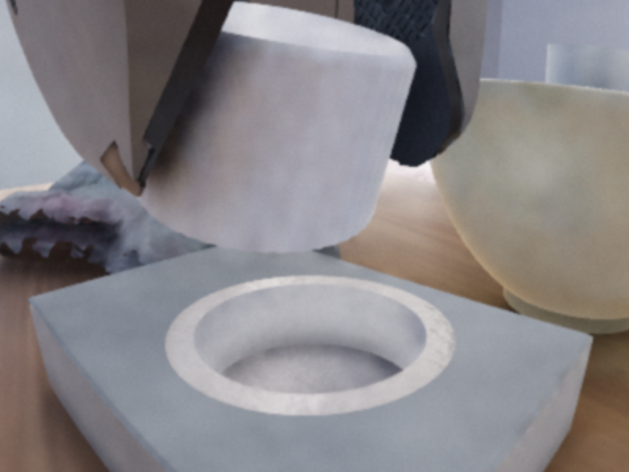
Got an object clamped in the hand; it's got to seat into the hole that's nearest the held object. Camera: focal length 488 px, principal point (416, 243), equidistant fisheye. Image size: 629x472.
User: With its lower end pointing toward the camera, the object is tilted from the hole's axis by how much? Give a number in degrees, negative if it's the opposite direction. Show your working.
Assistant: If it were straight, the object would be seen about 80° from end-on
It's seen about 64° from end-on
Its top leans 80 - 64 = 16° toward the camera, so its lower end points away from the camera
Answer: -16
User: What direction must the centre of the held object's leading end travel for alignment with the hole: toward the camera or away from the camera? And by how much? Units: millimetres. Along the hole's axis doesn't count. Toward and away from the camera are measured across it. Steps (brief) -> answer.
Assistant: Lower end at (255, 182), hole at (309, 327)
Gap along the axis ≈ 26.0 mm
Pushed straight in, it lands at (262, 339)
Its miss has a component of 10.1 px toward the camera
Scale that way ≈ 2.73 px/mm
Offset = 10.1 / 2.73 = 3.7 mm
Answer: 3.7 mm away
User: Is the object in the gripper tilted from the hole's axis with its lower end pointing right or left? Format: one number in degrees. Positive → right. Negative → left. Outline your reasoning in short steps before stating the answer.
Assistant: Lower end at (255, 182)
20 mm back along its center line: (278, 49)
If it were straight, that would be at (258, 46)
The difference has a component of 21.8 px right
At about 7.14 px/mm, that's 21.8 / 7.14 = 3.1 mm
Its top leans asin(3.1 / 20) = 9° that way, so its lower end points left
Answer: -9
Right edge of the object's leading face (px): (372, 198)
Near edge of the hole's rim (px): (320, 393)
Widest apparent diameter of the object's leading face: 242 px
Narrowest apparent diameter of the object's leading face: 113 px
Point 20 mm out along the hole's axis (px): (308, 214)
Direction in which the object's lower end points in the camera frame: [-0.28, 0.83, 0.48]
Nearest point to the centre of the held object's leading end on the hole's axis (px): (309, 177)
